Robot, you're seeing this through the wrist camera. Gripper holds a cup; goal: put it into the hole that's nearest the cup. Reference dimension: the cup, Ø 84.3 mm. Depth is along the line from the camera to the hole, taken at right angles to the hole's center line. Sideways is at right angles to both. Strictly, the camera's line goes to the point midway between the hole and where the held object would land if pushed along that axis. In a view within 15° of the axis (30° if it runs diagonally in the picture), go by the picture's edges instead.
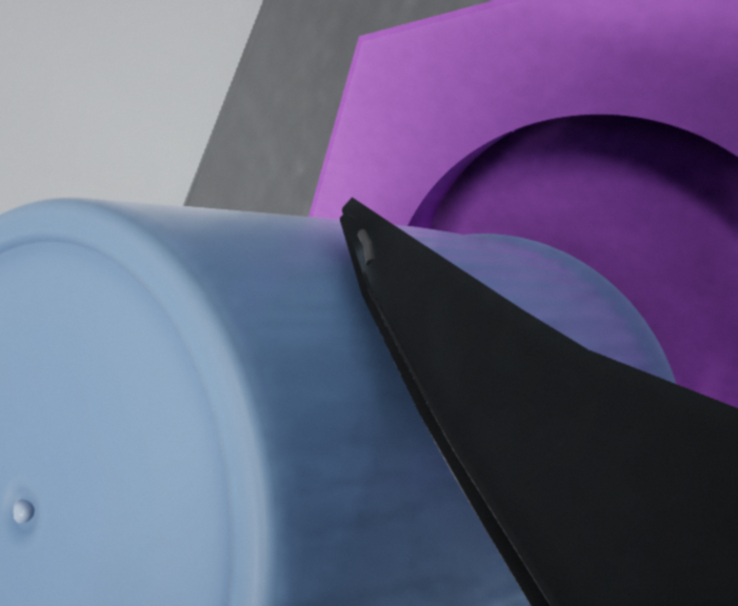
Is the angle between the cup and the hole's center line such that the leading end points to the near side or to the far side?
far side

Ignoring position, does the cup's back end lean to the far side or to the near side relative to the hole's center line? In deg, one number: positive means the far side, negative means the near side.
-17

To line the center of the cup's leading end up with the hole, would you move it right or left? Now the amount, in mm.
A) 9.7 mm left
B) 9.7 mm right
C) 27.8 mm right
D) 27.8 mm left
B

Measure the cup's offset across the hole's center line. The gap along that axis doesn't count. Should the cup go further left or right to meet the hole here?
right

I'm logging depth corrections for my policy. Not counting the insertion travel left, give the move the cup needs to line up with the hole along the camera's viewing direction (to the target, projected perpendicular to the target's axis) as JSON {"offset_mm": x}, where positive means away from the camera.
{"offset_mm": -25.4}

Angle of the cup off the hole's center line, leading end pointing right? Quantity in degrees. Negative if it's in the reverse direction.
15

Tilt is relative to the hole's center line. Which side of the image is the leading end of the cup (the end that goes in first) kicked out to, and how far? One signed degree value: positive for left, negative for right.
-15°
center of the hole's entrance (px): (580, 325)
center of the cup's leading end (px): (470, 427)
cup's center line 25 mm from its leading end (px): (421, 436)
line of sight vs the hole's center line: 21 degrees
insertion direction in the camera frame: [0.45, -0.30, 0.84]
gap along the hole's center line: 18.2 mm
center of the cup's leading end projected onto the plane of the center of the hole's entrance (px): (492, 392)
